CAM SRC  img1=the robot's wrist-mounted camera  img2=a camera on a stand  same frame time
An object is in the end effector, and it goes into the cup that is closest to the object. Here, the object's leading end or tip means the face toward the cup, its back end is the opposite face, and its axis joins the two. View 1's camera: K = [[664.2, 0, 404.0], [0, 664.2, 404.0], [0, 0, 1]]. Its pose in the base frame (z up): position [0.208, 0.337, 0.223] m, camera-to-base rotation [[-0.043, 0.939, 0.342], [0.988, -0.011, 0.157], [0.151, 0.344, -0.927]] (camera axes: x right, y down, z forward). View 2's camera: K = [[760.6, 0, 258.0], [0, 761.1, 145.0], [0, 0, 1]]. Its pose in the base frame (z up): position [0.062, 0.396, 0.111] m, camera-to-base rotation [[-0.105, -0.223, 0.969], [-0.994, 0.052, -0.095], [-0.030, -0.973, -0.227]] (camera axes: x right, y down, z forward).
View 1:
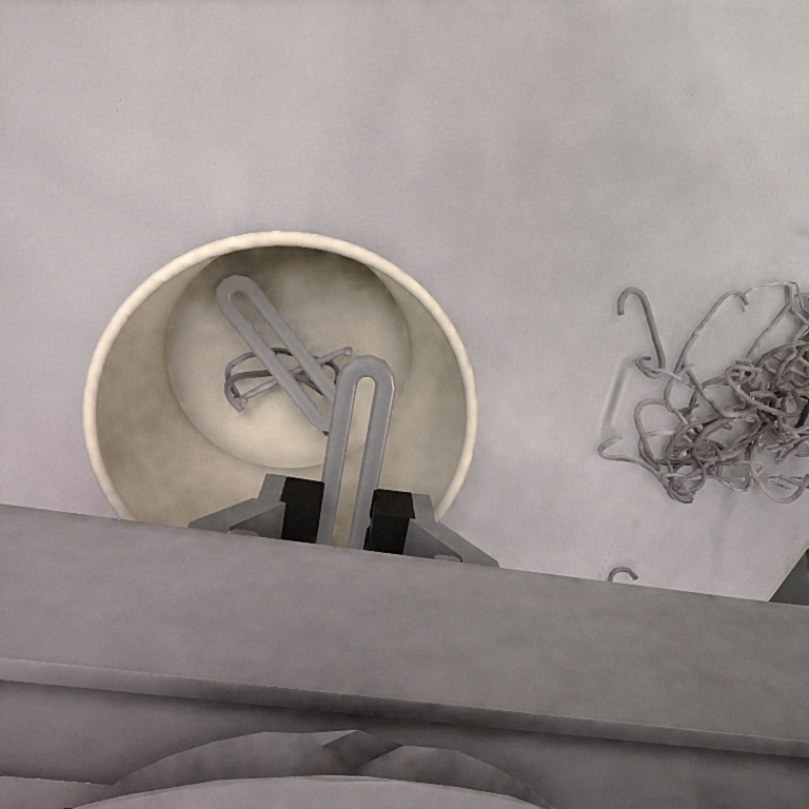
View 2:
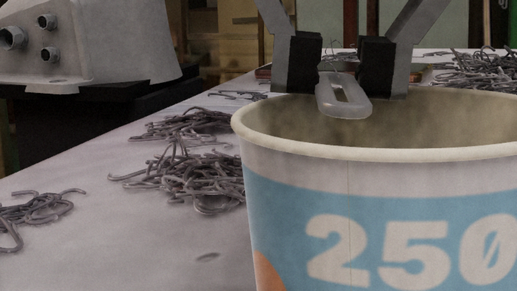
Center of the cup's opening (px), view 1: (289, 432)
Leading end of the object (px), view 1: (351, 468)
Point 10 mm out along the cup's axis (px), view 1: (289, 448)
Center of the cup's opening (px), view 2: (397, 111)
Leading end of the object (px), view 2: (338, 98)
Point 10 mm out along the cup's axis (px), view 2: (397, 76)
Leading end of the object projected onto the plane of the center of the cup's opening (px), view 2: (338, 108)
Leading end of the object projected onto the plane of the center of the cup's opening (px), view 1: (350, 463)

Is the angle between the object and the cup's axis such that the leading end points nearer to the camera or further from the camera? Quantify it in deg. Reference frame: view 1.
1.8 degrees further

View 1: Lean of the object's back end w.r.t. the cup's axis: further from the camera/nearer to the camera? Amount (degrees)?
1.8 degrees nearer

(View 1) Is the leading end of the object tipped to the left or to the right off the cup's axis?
Right

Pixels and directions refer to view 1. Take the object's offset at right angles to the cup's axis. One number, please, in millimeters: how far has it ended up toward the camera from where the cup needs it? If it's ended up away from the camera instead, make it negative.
-10.1 mm

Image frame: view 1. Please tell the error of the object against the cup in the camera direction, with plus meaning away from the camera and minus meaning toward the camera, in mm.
+10.1 mm
